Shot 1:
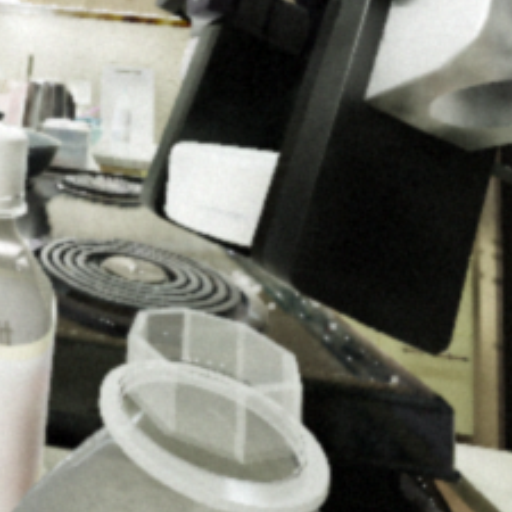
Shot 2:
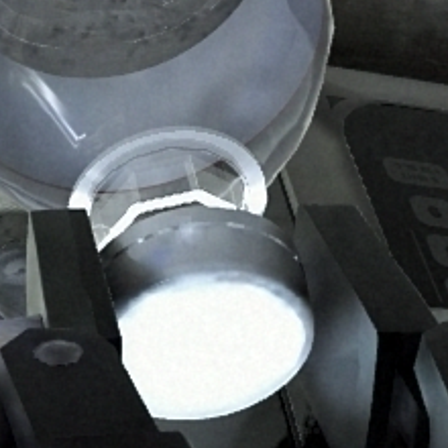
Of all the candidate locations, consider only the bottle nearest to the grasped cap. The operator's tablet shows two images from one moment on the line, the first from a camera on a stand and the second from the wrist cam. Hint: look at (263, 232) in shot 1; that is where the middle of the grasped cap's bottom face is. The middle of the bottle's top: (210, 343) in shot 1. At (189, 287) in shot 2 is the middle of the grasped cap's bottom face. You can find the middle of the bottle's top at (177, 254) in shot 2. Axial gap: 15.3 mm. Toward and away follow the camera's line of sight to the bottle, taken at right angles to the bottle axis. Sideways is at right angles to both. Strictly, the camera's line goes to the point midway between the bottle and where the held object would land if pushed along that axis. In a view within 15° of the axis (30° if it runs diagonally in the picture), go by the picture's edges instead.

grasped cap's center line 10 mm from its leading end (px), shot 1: (265, 165)
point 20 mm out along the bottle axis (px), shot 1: (218, 199)
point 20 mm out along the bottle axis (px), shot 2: (201, 358)
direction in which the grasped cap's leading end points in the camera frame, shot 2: [-0.01, -0.72, 0.70]
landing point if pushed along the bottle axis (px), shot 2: (170, 208)
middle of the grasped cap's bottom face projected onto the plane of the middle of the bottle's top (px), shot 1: (258, 340)
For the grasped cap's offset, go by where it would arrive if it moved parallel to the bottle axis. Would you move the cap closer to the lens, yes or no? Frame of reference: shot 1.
Yes
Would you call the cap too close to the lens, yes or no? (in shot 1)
No
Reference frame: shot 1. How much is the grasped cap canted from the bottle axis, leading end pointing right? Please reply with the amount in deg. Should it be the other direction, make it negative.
0
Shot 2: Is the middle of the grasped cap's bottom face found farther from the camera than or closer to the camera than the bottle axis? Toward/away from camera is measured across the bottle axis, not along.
closer
